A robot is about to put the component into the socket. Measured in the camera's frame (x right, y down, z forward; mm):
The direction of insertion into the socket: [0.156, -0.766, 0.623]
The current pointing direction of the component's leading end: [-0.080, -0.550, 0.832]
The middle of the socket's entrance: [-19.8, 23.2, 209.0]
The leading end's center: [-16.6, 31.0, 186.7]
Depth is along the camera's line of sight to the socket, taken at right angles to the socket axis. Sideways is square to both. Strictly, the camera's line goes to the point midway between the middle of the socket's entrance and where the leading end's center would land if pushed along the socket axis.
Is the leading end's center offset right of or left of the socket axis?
right
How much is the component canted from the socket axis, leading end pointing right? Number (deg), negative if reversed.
-9.5
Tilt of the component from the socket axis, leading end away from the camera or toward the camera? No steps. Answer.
away
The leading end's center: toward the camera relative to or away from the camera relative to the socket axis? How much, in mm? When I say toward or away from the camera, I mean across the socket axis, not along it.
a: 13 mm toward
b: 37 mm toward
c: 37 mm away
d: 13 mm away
a
